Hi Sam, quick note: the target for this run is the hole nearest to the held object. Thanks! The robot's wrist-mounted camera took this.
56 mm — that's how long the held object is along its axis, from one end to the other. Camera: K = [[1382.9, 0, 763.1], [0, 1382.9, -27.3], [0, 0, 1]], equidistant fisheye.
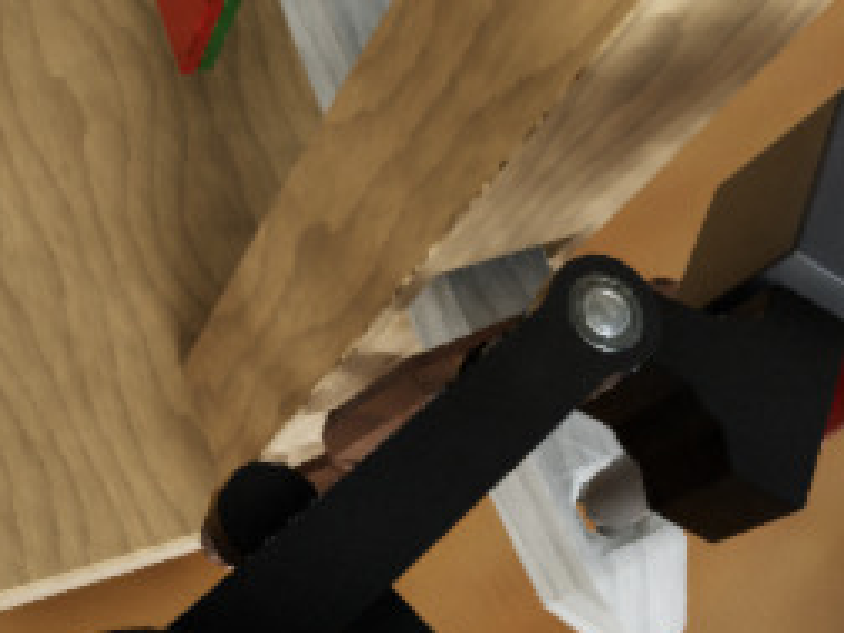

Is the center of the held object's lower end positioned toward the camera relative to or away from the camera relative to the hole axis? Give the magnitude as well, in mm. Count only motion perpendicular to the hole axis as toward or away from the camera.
toward, 4.7 mm
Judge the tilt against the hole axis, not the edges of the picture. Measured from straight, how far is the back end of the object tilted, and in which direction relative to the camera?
7.6°, away from the camera
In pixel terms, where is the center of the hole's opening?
x=612, y=502
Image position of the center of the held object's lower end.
x=594, y=513
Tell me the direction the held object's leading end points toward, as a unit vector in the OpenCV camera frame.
[-0.58, 0.62, 0.53]
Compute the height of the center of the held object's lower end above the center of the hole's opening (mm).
3.5 mm
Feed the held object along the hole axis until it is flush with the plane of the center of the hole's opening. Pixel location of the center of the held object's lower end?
x=579, y=521
